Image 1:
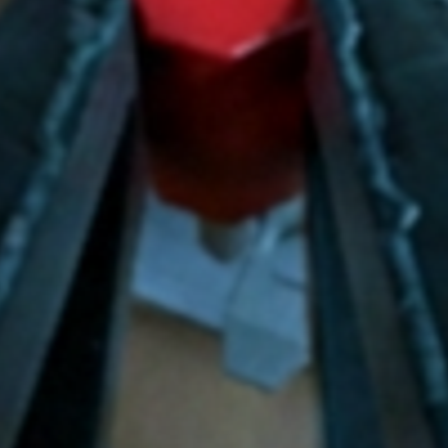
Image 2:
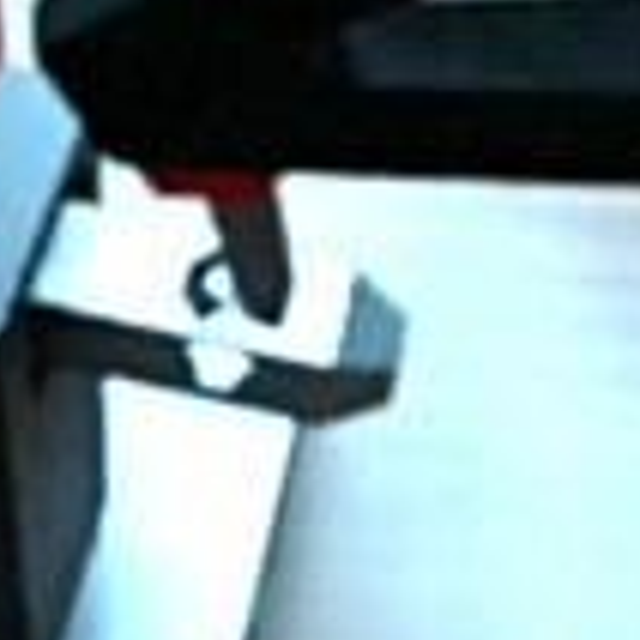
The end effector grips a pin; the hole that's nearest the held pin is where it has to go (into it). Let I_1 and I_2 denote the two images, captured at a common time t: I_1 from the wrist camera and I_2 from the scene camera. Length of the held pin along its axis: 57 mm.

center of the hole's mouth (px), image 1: [304, 251]
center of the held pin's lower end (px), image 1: [224, 254]
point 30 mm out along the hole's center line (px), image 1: [320, 193]
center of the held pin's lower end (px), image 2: [272, 322]
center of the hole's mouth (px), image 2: [230, 288]
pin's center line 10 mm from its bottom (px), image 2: [256, 254]
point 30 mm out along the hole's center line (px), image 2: [246, 66]
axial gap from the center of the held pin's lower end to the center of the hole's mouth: 8 mm
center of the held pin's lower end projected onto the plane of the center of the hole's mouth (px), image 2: [267, 371]
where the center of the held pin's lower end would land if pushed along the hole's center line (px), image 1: [225, 266]
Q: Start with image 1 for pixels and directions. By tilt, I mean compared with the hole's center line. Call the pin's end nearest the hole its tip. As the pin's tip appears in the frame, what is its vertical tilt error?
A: Tip tilted down
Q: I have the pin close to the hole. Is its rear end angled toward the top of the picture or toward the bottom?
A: Top
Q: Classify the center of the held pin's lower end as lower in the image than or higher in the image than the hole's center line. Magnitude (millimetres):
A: 2 mm lower
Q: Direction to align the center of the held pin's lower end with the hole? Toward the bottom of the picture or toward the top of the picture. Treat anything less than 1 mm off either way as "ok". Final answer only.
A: up
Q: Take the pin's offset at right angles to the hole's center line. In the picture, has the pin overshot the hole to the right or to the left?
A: It has overshot to the left.
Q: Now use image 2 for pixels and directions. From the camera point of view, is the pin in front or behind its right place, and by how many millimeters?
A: In front, 8 mm
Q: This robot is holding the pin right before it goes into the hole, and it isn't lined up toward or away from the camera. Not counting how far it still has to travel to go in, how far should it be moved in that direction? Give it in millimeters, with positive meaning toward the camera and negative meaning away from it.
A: -8 mm
